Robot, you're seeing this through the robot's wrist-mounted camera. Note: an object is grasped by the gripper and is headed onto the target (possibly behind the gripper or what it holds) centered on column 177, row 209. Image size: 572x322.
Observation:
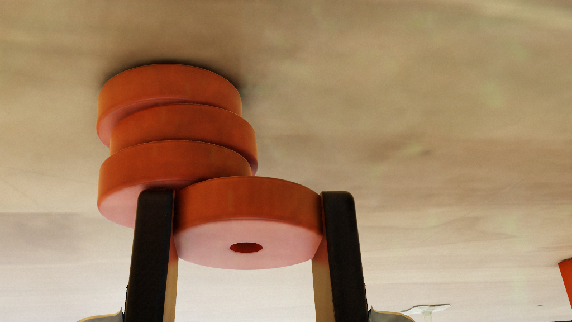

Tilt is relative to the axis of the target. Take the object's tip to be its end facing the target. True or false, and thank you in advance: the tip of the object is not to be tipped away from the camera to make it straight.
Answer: True

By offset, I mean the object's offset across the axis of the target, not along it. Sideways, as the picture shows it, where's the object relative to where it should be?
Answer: Too far right

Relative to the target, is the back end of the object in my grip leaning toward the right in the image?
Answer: No

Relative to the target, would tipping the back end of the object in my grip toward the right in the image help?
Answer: Yes

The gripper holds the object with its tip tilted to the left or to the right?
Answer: The tip is tilted to the right.

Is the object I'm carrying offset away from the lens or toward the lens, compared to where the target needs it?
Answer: It's offset toward the lens.

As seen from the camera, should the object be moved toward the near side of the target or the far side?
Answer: far

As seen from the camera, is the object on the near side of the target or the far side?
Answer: near
